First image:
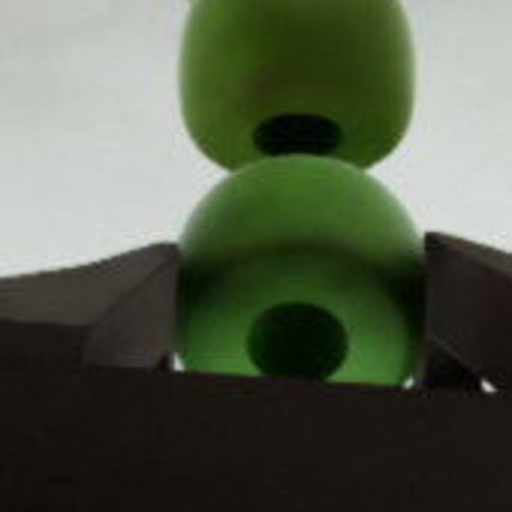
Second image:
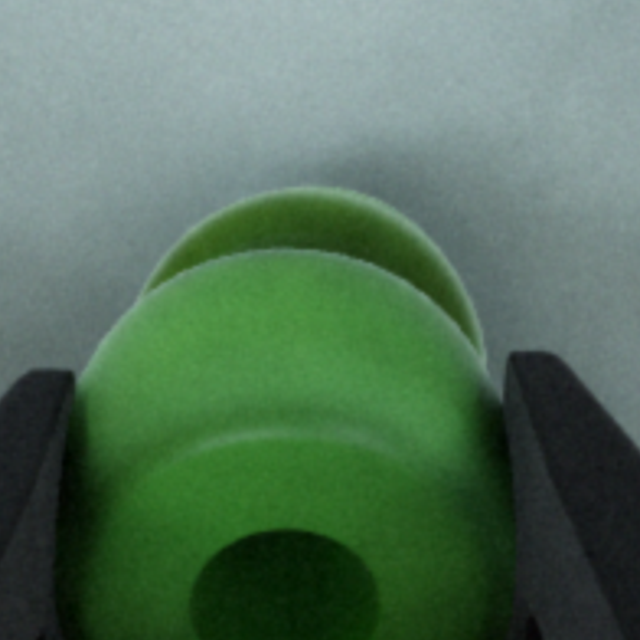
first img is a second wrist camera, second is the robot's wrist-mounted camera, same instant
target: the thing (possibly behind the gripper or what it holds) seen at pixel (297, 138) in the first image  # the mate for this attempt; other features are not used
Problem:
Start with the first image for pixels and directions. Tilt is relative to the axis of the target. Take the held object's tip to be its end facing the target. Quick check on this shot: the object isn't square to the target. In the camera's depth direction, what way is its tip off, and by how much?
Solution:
Away from the camera, 29°

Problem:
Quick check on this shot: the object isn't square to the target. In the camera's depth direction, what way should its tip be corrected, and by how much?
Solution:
Toward the camera, 29°

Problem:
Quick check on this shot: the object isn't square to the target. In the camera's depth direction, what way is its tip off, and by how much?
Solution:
Away from the camera, 29°
